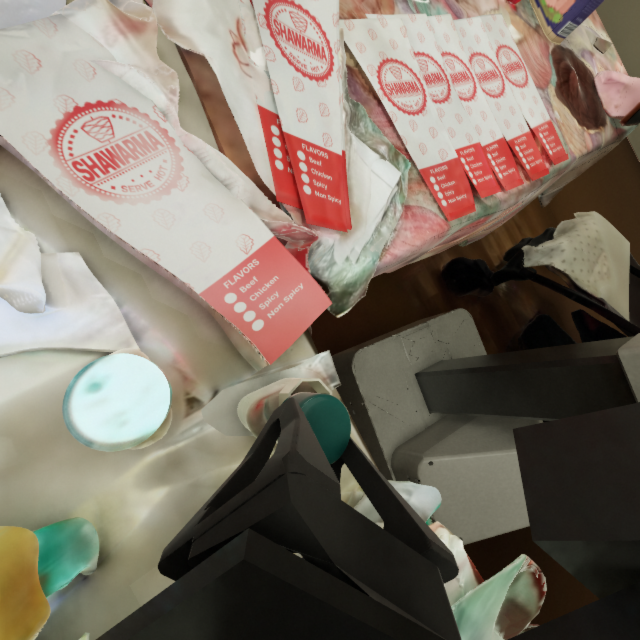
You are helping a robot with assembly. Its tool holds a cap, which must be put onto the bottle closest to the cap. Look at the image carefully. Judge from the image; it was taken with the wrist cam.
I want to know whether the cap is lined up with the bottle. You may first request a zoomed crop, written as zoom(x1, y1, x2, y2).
zoom(220, 360, 360, 500)
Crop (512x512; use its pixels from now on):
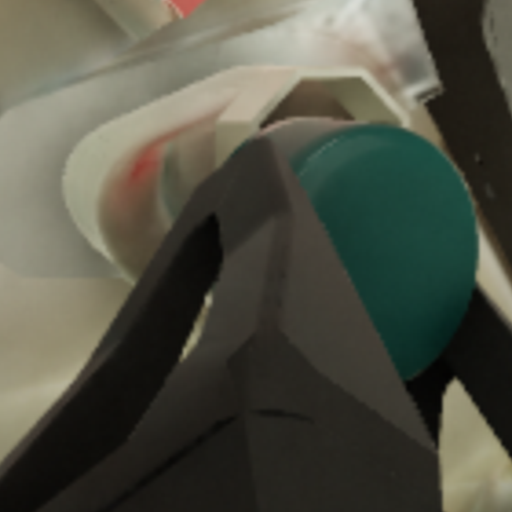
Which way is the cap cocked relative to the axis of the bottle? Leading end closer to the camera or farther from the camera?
closer
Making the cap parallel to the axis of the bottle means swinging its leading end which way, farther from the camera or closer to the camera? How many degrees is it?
7° farther
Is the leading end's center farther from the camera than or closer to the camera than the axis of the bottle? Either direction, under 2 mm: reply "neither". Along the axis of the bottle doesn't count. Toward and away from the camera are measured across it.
closer
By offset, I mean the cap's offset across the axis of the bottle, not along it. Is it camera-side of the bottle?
Yes.
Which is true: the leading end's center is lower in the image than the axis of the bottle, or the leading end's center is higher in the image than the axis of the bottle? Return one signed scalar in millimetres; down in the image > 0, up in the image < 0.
12
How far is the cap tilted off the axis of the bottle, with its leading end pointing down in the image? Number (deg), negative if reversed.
-2
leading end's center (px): [303, 236]
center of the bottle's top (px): [333, 156]
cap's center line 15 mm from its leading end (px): [354, 250]
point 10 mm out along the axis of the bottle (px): [358, 158]
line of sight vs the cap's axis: 30°
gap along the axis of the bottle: 5 mm
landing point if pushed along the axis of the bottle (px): [292, 233]
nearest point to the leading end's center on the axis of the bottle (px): [345, 157]
